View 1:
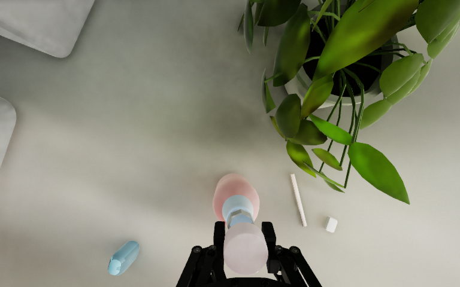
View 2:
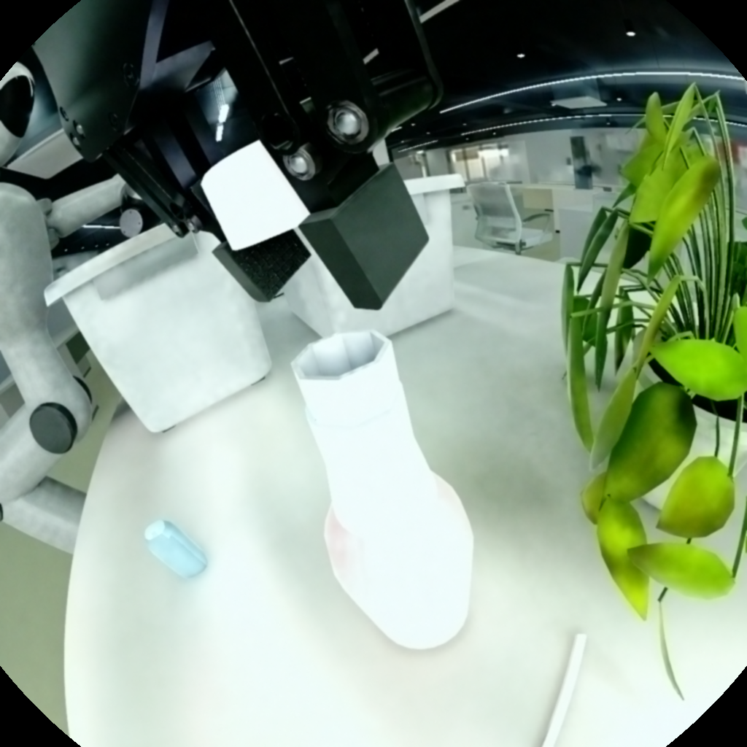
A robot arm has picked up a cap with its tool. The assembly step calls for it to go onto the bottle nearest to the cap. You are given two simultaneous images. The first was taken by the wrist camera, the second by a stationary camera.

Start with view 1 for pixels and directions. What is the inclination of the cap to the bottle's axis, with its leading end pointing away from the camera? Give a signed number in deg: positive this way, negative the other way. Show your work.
If it were straight, the cap would be seen about 22° from end-on
It's seen about 30° from end-on
Its rear end leans 30 - 22 = 8° away from the camera, so its leading end points toward the camera
=> -8
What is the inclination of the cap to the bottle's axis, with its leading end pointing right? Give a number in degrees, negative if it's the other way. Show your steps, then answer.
Leading end at [244, 241]
10 mm back along its center line: [245, 249]
If it were straight, that would be at [245, 247]
The difference has a component of 0.8 px left
At about 1.46 px/mm, that's 0.8 / 1.46 = 0.5 mm
Its rear end leans asin(0.5 / 10) = 3° that way, so its leading end points right
=> 3
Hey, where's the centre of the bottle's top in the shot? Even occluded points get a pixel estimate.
[241, 226]
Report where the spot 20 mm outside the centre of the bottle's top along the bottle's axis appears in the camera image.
[243, 235]
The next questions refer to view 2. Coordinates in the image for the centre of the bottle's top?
[339, 352]
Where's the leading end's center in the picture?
[299, 216]
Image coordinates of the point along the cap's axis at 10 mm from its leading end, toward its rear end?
[281, 173]
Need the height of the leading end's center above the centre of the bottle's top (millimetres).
32.3
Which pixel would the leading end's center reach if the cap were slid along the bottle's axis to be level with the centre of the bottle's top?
[337, 352]
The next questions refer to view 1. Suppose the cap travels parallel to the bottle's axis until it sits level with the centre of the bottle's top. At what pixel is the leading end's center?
[241, 227]
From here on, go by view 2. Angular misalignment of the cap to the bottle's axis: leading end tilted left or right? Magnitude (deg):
7 degrees right
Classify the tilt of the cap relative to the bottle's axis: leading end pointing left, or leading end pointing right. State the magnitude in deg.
7 degrees right
